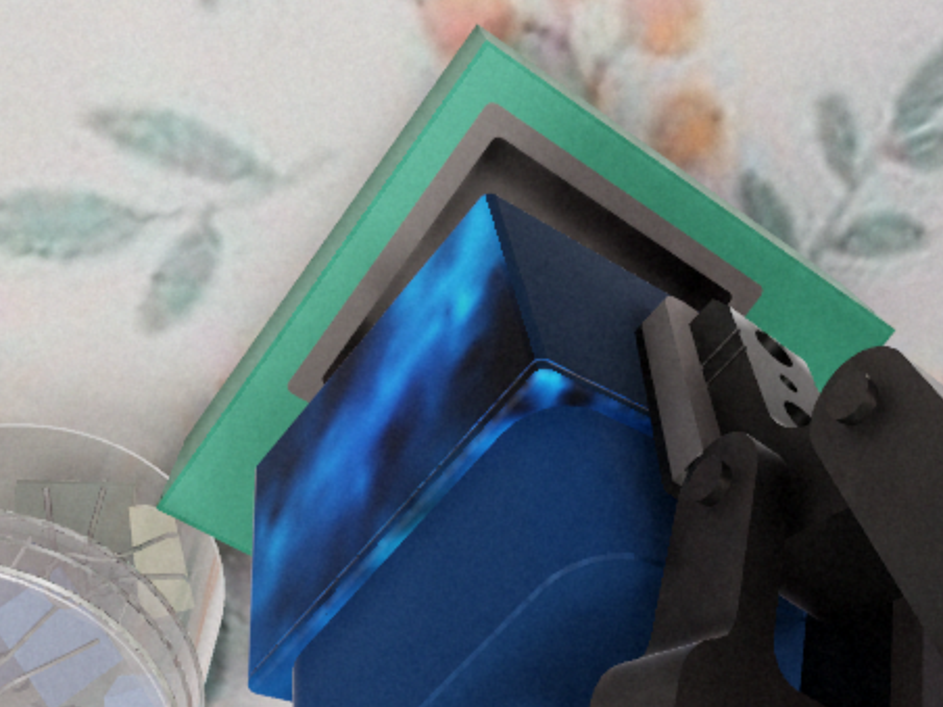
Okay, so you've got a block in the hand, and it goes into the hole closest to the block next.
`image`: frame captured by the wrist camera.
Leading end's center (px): (520, 408)
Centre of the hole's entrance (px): (532, 337)
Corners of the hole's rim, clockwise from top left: (496, 133), (734, 295), (564, 518), (319, 381)
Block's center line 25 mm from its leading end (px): (552, 525)
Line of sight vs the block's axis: 45°
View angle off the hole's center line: 24°
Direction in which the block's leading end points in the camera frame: [-0.25, -0.52, 0.82]
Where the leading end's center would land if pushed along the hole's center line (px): (499, 310)
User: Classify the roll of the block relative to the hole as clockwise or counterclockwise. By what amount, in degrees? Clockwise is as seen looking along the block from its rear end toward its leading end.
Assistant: 1° clockwise
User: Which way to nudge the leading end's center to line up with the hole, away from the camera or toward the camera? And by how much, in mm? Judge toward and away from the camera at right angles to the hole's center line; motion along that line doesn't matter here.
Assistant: 8 mm away
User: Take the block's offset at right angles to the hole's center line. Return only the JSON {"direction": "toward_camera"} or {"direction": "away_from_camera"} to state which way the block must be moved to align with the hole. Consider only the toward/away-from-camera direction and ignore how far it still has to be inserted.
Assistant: {"direction": "away_from_camera"}
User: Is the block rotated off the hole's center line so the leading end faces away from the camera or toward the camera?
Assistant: Toward
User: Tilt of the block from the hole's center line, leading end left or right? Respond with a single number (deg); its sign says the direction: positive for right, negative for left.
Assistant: -1
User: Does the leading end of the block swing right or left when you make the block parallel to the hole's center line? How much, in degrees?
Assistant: 1° right
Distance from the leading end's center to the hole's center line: 10 mm
